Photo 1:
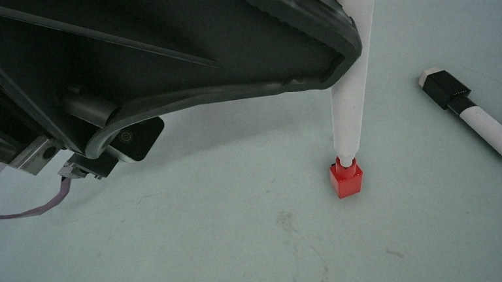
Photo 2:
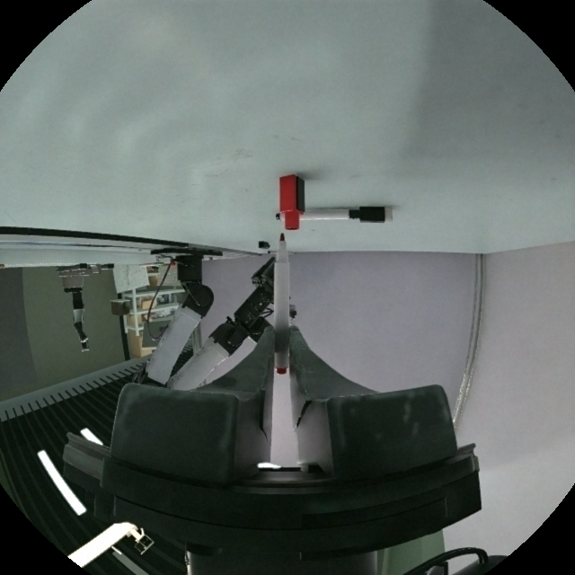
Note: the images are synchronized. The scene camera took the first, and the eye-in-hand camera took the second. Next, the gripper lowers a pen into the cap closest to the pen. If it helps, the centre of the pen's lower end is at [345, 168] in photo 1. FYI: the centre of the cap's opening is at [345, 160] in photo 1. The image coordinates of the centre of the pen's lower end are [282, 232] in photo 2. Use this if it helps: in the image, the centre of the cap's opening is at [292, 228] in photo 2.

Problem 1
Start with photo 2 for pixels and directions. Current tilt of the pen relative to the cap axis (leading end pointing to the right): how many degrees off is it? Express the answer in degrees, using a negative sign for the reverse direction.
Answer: 1
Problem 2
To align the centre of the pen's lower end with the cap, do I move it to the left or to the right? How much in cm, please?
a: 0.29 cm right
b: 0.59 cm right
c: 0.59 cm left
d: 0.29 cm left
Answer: b
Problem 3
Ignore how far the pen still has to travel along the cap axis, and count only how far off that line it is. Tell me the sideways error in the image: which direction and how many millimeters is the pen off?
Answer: Left, 5.9 mm
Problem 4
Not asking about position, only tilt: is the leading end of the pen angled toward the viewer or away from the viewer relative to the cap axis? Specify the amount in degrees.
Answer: 0°
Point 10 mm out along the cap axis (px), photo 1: [345, 149]
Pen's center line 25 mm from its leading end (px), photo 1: [346, 136]
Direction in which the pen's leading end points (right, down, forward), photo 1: [0.35, 0.59, 0.73]
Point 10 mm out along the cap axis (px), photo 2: [292, 245]
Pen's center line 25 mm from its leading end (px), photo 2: [282, 273]
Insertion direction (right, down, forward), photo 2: [-0.01, -1.00, -0.06]
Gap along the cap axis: 0.25 cm
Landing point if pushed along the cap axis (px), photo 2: [282, 229]
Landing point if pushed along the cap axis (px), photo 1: [345, 170]
